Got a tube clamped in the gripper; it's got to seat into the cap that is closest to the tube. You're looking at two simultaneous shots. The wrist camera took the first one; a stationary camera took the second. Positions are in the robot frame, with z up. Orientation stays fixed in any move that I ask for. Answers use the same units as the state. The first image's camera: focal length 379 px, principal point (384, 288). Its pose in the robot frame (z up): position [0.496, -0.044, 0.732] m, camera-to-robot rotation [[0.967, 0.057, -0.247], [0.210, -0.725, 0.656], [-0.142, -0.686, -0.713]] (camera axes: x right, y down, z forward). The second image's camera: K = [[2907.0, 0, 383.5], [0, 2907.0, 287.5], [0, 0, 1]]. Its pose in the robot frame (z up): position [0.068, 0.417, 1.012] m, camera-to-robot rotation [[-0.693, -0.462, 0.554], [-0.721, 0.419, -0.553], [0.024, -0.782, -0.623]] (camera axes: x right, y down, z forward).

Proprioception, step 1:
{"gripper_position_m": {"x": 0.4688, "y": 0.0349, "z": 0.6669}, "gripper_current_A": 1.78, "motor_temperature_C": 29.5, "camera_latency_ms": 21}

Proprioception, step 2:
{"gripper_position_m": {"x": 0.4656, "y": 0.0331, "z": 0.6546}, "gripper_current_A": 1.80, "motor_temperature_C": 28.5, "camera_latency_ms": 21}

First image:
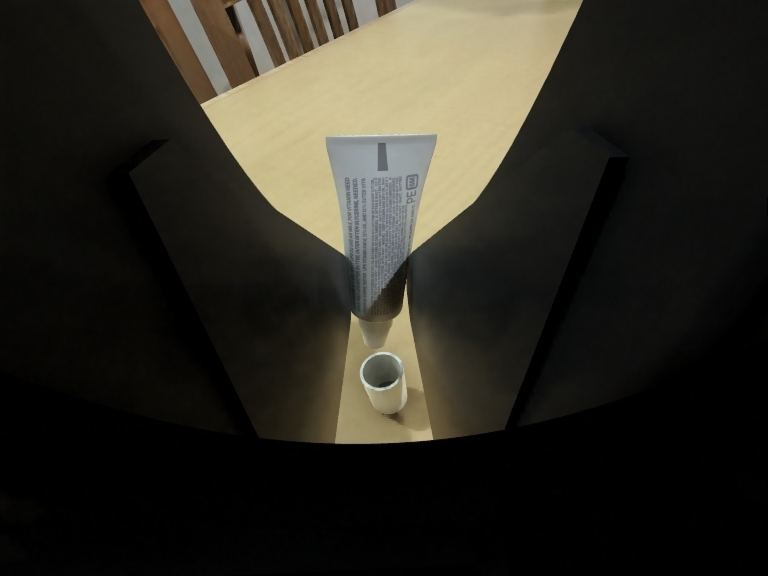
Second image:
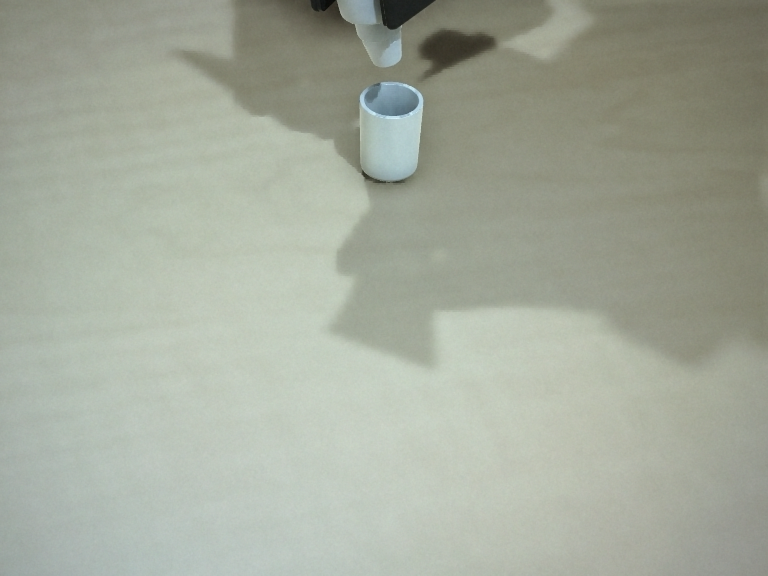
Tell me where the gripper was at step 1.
{"x": 0.4688, "y": 0.0349, "z": 0.6669}

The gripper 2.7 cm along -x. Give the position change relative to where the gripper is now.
{"x": -0.0270, "y": 0.0000, "z": 0.0000}
